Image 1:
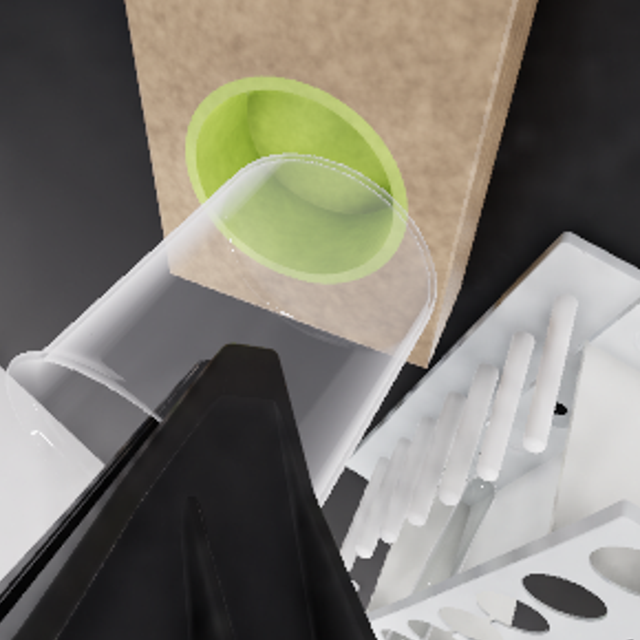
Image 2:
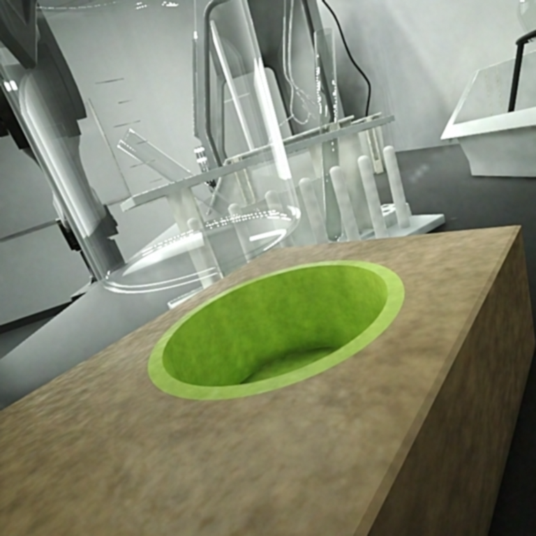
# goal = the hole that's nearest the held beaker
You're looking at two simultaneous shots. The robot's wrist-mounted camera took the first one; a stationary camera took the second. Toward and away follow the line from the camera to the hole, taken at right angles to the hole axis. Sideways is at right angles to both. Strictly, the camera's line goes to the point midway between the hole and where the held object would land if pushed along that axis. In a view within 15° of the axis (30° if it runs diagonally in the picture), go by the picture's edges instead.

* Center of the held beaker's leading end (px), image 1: [323, 254]
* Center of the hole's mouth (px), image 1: [288, 190]
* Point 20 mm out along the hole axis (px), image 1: [260, 225]
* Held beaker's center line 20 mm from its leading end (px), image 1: [290, 294]
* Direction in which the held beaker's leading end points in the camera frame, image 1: [0.55, -0.58, 0.60]
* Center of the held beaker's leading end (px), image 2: [205, 248]
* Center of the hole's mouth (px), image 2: [271, 311]
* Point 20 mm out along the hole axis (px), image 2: [251, 254]
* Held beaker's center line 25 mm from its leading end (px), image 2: [179, 178]
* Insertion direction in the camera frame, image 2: [0.31, 0.91, 0.27]
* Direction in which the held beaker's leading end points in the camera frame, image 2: [0.28, 0.90, 0.34]
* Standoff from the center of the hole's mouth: 23.5 mm
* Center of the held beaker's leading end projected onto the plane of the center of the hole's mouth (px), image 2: [227, 306]
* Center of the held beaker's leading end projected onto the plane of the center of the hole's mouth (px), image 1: [352, 210]

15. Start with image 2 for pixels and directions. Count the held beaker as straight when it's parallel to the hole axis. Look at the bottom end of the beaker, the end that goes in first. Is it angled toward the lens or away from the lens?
away

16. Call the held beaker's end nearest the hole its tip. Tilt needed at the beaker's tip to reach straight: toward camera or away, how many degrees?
Toward, 4°

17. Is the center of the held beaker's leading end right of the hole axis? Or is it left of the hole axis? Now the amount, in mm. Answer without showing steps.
Left, 13.5 mm

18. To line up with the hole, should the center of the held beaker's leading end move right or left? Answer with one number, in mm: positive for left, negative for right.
-13.5

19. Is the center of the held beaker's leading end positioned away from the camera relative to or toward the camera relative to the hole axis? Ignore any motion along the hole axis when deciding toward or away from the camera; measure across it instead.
Away
